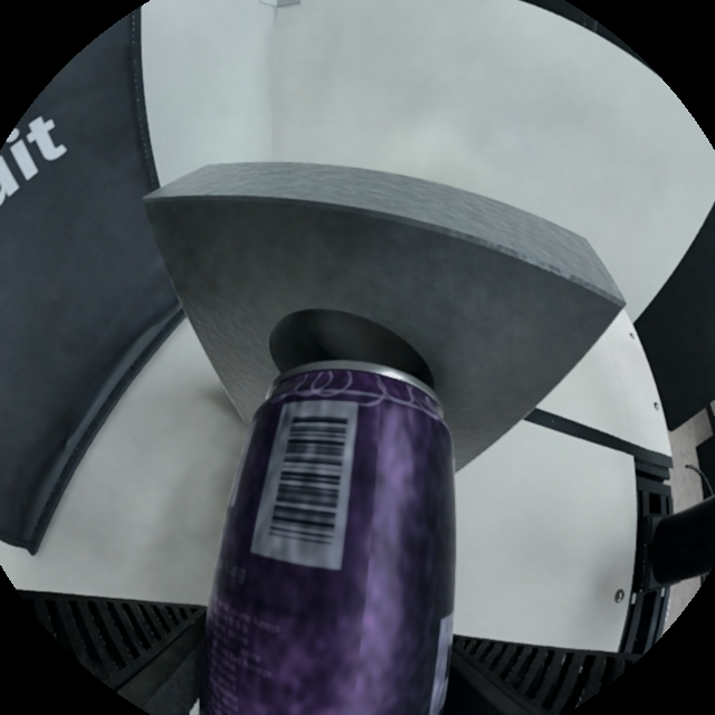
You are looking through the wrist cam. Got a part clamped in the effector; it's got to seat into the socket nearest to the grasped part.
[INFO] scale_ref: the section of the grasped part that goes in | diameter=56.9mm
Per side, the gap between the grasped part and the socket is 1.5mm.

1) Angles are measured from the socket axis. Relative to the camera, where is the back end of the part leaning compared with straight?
Toward the camera
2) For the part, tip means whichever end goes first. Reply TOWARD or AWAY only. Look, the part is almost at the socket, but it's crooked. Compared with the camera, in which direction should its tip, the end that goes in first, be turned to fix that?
TOWARD
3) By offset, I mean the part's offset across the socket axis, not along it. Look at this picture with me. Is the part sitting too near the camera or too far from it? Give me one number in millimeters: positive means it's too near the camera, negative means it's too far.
+4.7 mm
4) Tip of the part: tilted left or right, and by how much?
Left by 13°
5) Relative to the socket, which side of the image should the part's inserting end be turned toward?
Right
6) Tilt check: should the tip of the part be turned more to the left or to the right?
right
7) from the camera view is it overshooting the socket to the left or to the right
to the right
